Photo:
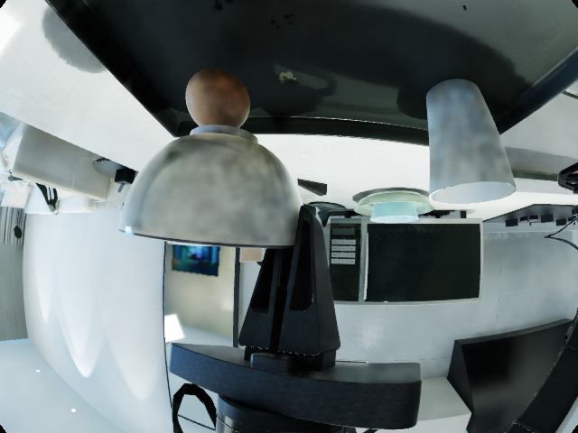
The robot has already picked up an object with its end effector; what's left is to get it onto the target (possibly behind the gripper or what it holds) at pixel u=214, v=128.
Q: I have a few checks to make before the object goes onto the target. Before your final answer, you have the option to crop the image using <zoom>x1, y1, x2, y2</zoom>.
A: <zoom>130, 60, 320, 250</zoom>
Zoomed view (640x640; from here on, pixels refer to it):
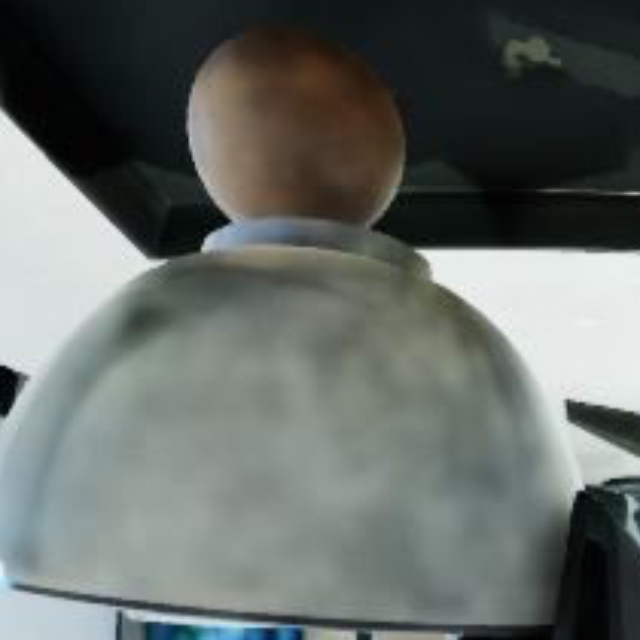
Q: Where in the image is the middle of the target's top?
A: [286, 230]
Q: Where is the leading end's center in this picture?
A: [317, 263]
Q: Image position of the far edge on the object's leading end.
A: [309, 297]
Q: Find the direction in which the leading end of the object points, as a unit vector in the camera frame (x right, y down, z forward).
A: [0.08, -1.00, 0.05]
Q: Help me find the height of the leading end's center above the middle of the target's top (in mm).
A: 10.0 mm
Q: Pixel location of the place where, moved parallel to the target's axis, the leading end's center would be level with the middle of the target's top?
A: [324, 219]
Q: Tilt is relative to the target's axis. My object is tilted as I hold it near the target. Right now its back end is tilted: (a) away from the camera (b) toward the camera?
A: a
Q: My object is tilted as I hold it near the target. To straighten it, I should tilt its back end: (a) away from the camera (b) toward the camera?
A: b
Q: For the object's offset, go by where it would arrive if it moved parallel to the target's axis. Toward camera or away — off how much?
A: 6.9 mm toward the camera.
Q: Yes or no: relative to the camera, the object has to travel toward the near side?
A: No
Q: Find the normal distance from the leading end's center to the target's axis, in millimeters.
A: 10.0 mm
